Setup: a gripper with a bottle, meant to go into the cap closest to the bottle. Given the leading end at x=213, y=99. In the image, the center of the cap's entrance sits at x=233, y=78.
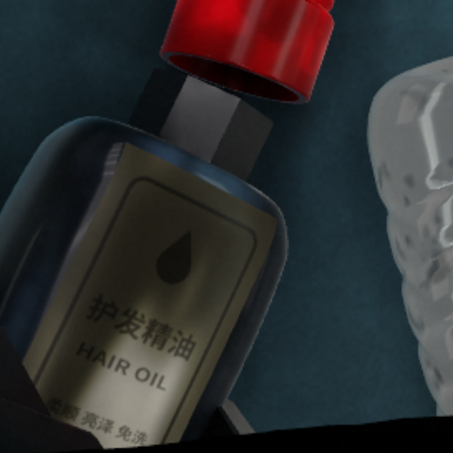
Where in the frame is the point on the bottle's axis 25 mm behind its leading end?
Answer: x=156, y=218

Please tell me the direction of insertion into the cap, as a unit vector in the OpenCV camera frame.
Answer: [0.32, -0.95, 0.00]

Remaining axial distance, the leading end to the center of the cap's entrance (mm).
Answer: 6 mm

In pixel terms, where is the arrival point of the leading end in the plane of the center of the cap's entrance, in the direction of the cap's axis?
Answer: x=223, y=68

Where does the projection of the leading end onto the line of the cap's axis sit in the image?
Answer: x=223, y=108

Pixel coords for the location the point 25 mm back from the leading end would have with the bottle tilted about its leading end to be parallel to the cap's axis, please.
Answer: x=171, y=224

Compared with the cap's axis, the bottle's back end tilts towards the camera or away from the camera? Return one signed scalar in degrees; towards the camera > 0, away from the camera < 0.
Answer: 3

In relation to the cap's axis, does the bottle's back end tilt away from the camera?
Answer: no

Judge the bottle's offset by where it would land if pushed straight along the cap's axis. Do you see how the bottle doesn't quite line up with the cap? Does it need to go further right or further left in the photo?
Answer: It needs to go further right.

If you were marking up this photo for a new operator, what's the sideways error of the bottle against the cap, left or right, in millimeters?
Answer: Left, 2 mm

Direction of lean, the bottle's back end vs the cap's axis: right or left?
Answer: left

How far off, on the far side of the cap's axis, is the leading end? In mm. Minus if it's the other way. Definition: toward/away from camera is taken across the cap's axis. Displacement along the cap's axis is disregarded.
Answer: -9
